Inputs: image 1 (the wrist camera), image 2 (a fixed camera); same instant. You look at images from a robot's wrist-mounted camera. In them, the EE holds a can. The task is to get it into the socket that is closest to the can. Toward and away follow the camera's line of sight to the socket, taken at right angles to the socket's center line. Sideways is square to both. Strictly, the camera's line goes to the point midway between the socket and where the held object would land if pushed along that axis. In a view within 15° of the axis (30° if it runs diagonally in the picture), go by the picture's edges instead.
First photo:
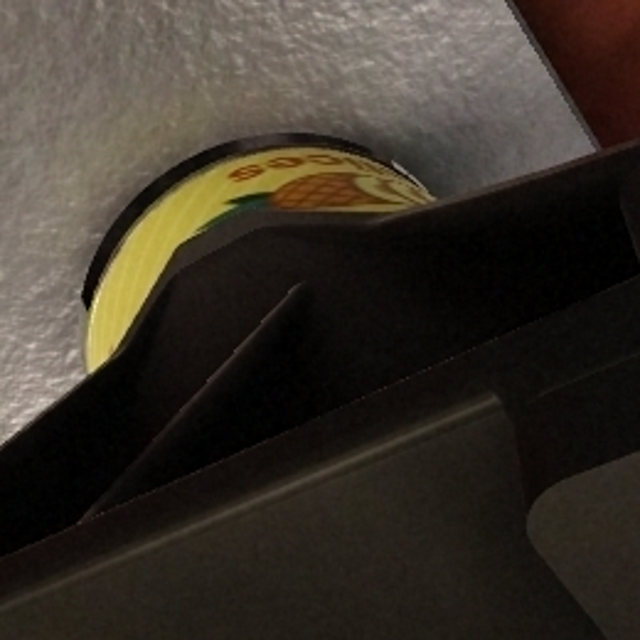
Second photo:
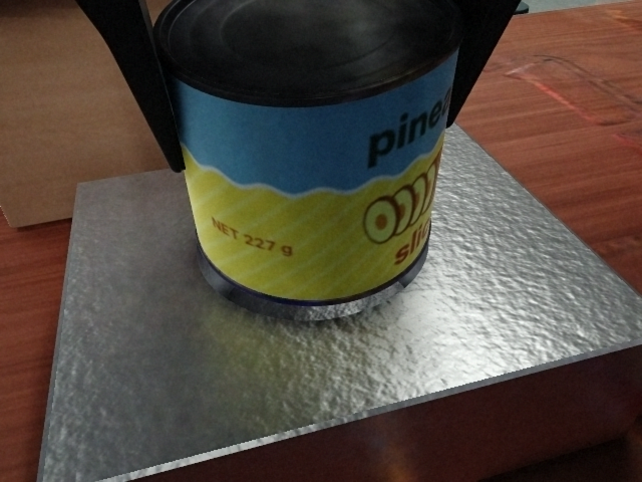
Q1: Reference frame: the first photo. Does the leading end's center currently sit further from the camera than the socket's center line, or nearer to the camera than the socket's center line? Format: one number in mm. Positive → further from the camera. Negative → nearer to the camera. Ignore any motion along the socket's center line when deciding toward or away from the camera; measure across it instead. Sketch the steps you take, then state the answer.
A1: The first photo: leading end at (285, 337), socket at (278, 320)
The second photo: leading end at (313, 216), socket at (312, 235)
Let g be the gap along the axis, d the offset away from the first photo's camera, and s the offset to the right in the first photo
s ≈ -0.1 mm
In the first photo it looks 2.9 mm out along the axis: 0.49 g + 0.87 d = 2.9
In the second photo it looks 5.5 mm out along the axis: 0.79 g + 0.01 d - 0.61 s = 5.5
Solving: g = 6.9 mm, d = -0.5 mm
Final answer: -0.5
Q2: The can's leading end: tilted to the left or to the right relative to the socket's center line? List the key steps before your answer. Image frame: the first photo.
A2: Leading end at (285, 337)
10 mm back along its center line: (305, 363)
If it were straight, that would be at (299, 367)
The difference has a component of 6.9 px to the right
At about 6.55 px/mm, that's 6.9 / 6.55 = 1.1 mm
Its rear end leans asin(1.1 / 10) = 6° that way, so its leading end points to the left
Final answer: left
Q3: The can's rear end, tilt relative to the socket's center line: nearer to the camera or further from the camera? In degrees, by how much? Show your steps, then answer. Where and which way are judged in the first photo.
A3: If it were straight, the can would be seen about 30° from end-on
It's seen about 29° from end-on
Its rear end leans 30 - 29 = 1° nearer to the camera, so its leading end points further from the camera
Final answer: 1 deg nearer
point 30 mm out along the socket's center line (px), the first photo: (321, 414)
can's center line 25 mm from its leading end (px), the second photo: (311, 139)
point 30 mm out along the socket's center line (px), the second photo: (307, 141)
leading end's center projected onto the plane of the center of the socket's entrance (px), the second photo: (314, 235)
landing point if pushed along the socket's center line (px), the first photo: (277, 318)
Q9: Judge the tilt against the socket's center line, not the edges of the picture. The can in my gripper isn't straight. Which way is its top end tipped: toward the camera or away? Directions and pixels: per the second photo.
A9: Toward the camera.
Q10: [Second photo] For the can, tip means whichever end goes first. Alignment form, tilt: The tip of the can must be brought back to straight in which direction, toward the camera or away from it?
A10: The tip must be brought back 6° toward the camera.
